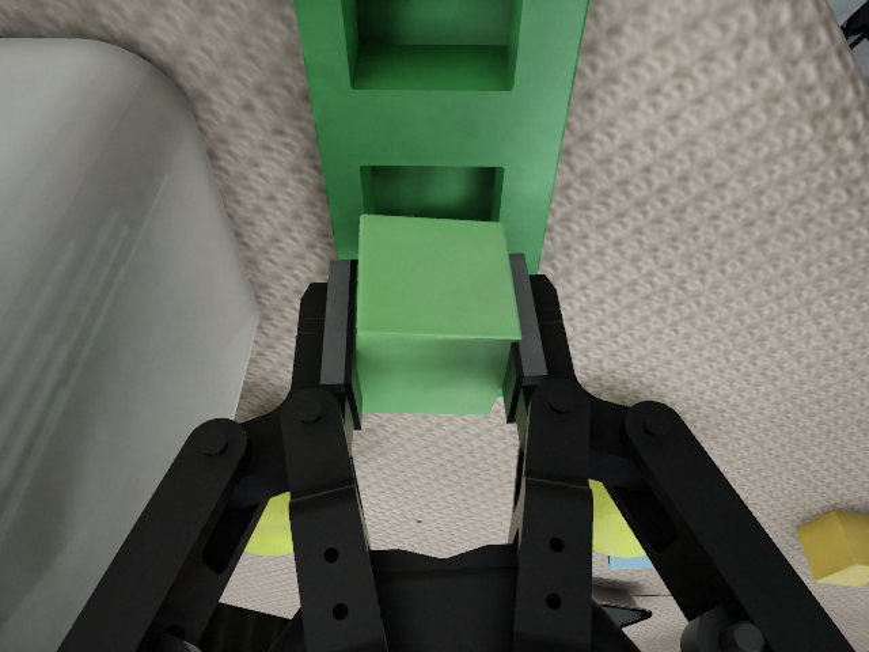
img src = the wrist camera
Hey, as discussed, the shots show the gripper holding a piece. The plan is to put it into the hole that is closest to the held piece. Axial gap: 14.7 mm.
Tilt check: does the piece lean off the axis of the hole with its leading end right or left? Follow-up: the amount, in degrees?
left, 4°
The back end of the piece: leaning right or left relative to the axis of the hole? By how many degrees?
right, 4°
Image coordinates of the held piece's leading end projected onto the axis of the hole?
x=431, y=258
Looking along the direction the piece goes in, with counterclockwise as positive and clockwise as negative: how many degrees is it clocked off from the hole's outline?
-7°
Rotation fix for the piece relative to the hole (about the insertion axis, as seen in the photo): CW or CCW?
CCW
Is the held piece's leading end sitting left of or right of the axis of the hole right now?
left
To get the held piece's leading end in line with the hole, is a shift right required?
yes
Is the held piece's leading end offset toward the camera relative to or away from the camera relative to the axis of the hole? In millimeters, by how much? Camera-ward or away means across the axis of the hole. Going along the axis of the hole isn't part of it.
away, 2.6 mm
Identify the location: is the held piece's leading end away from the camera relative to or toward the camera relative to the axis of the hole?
away
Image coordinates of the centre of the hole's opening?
x=432, y=221
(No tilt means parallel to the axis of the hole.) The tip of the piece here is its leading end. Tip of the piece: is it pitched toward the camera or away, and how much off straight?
Toward, 3°
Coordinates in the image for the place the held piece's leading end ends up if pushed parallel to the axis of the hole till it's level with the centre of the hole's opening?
x=426, y=228
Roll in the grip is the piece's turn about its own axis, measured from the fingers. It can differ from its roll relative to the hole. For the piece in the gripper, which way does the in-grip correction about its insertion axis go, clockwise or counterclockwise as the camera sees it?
counterclockwise
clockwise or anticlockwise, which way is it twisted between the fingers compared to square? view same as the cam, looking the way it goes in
clockwise
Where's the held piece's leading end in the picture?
x=424, y=264
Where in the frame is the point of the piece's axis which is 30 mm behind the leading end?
x=429, y=358
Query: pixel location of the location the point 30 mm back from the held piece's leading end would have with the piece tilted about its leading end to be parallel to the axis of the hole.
x=421, y=354
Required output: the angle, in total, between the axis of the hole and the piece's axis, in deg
5°
